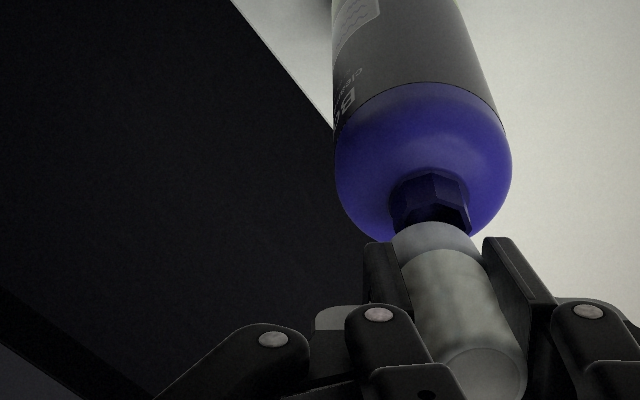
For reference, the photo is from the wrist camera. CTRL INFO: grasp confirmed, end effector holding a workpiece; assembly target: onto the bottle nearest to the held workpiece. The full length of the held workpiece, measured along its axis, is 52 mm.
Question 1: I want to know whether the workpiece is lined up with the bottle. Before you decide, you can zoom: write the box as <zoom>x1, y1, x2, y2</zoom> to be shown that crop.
<zoom>270, 80, 570, 380</zoom>
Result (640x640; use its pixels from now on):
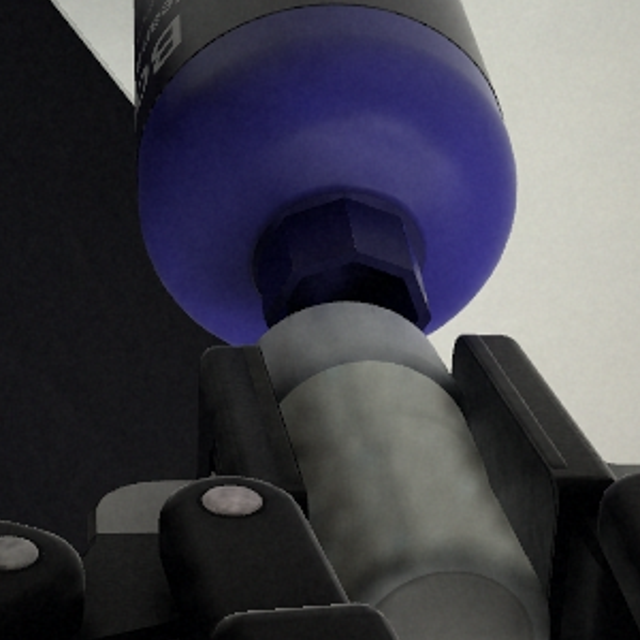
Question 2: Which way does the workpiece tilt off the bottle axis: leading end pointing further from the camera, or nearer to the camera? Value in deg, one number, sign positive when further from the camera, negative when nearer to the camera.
18
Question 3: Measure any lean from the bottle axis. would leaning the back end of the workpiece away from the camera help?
yes
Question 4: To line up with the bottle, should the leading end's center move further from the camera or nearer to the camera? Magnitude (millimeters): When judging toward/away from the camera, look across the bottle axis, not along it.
3.5 mm nearer
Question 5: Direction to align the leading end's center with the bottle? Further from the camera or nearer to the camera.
Nearer
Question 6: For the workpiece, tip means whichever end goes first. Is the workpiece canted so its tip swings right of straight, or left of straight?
Left
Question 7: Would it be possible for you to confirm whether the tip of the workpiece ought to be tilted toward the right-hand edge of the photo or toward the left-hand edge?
It ought to be tilted toward the right-hand edge.
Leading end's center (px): x=338, y=402
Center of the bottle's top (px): x=347, y=317
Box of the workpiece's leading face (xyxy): [230, 300, 446, 499]
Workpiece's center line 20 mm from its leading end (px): x=372, y=480
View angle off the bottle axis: 40 deg
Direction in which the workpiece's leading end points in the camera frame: [-0.03, -0.32, 0.95]
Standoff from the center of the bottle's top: 10.5 mm
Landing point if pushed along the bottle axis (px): x=328, y=342
